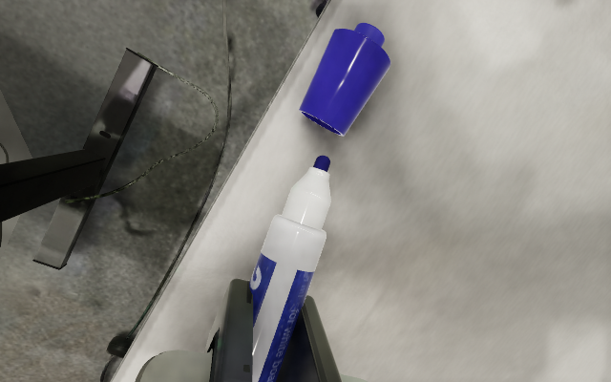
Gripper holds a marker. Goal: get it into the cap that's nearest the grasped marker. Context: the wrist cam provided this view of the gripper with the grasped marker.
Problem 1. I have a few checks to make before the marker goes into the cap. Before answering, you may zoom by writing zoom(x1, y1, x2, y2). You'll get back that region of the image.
zoom(210, 10, 420, 220)
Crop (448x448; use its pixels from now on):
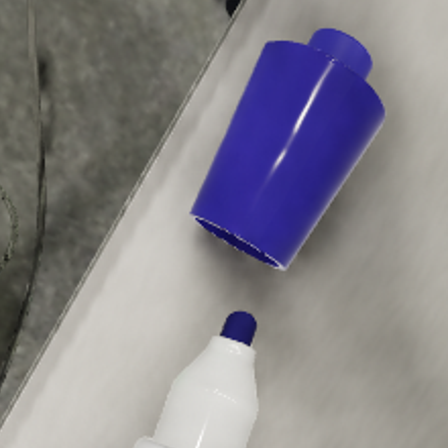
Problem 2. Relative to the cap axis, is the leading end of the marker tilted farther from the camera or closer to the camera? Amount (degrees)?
farther, 13°
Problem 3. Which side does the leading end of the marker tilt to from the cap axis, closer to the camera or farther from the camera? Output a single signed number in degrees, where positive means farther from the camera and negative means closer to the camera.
13
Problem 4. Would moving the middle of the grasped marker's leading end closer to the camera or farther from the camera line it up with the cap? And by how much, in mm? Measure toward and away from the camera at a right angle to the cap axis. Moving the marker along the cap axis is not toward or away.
Can't tell exactly from this view: somewhere between 12 mm closer and 0 mm. I'd look again from closer, or from another side.
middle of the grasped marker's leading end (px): (245, 312)
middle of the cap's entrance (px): (237, 243)
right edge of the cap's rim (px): (279, 267)
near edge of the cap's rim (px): (238, 237)
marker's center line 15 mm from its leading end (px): (210, 410)
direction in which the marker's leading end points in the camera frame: [0.34, -0.94, 0.07]
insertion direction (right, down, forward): [0.49, -0.86, -0.15]
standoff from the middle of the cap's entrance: 8 mm
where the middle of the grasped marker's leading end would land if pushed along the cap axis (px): (272, 264)
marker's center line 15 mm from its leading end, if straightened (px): (195, 401)
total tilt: 16°
